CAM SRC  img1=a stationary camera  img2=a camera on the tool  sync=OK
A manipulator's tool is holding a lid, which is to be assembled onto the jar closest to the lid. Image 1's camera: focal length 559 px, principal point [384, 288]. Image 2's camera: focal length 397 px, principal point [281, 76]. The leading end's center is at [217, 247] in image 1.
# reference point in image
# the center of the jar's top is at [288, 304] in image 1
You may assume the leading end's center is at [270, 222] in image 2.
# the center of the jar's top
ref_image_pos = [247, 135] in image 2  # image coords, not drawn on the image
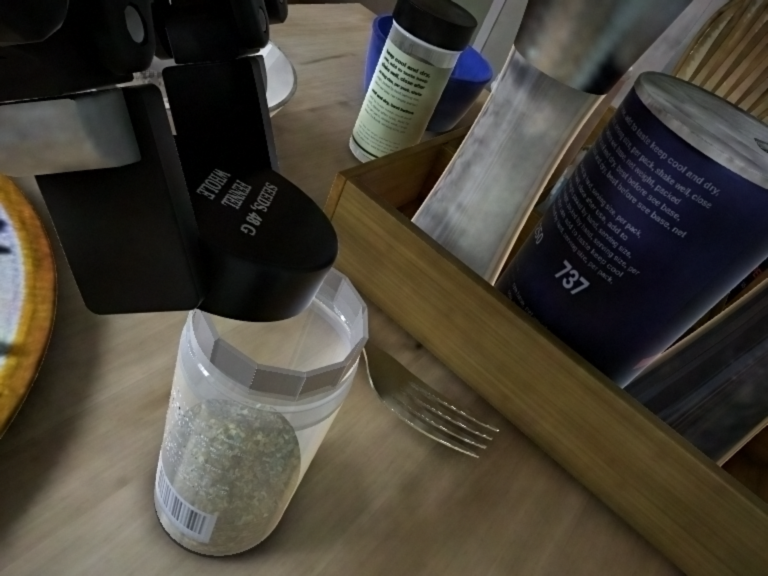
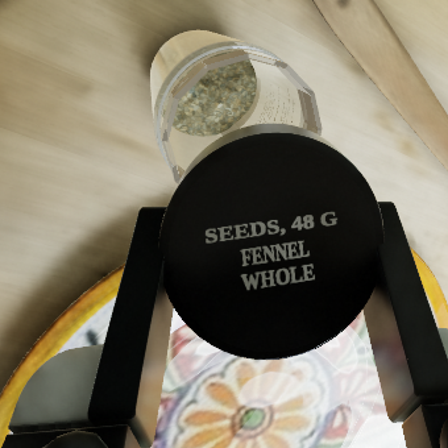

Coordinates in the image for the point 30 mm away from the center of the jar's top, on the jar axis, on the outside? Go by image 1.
[323, 207]
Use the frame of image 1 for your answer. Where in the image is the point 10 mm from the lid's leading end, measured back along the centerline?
[235, 210]
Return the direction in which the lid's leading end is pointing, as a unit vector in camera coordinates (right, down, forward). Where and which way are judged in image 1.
[-0.51, 0.74, 0.43]
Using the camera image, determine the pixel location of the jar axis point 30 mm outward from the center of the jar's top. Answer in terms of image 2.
[286, 181]
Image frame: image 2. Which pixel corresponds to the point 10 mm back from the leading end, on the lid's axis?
[273, 240]
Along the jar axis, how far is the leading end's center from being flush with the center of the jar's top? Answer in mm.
11.2 mm
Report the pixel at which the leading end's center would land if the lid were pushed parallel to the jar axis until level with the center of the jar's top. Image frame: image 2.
[257, 202]
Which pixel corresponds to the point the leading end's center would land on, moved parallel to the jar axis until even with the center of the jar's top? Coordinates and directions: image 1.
[209, 282]
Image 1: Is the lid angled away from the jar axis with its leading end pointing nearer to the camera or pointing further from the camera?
Nearer
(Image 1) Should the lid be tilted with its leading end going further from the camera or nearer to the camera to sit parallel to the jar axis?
Further
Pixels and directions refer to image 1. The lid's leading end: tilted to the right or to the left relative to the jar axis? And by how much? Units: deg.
10.4 degrees left
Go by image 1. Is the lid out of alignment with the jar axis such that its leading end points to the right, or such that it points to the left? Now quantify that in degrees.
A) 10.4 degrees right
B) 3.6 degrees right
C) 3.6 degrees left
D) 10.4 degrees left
D
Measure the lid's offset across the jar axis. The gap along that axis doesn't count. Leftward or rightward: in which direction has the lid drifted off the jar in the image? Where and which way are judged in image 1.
Leftward
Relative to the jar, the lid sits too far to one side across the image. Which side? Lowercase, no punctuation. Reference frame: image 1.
left
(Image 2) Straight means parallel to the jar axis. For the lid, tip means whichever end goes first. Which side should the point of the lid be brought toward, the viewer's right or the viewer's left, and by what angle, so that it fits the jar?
The viewer's left, 13.0°
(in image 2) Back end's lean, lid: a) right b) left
b
